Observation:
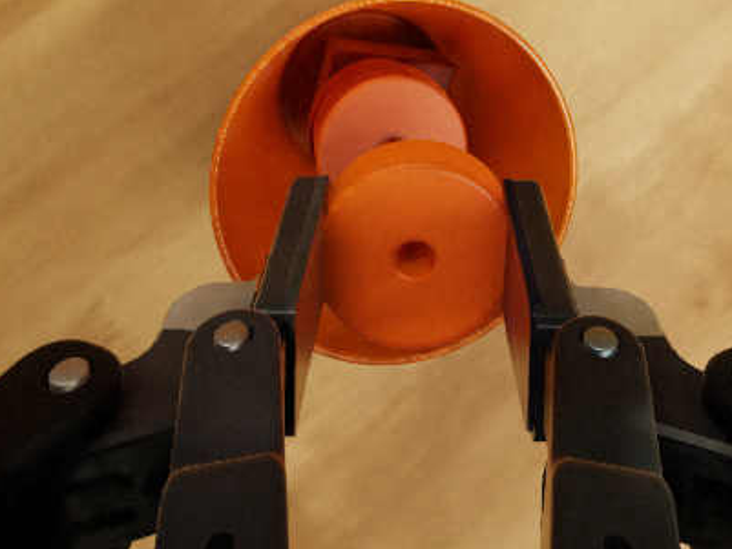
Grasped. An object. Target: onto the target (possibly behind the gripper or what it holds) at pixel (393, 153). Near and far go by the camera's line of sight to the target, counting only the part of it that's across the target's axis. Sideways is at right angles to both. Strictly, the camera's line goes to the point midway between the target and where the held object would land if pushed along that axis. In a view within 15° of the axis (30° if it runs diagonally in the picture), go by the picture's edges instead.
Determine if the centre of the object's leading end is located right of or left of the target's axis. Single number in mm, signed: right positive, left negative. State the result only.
-1.8
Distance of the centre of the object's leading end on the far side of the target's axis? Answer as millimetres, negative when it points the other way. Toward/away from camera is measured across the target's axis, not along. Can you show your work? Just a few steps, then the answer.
Leading end at (416, 227), target at (393, 153)
Gap along the axis ≈ 34.4 mm
Pushed straight on, it lands at (391, 168)
Its miss has a component of 13.3 px farther from the camera
Scale that way ≈ 4.12 px/mm
Offset = 13.3 / 4.12 = 3.2 mm
Final answer: 3.2
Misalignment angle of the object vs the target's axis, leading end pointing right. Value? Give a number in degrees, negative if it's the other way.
13
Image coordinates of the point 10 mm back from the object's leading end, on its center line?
(416, 260)
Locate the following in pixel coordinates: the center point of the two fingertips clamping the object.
(415, 222)
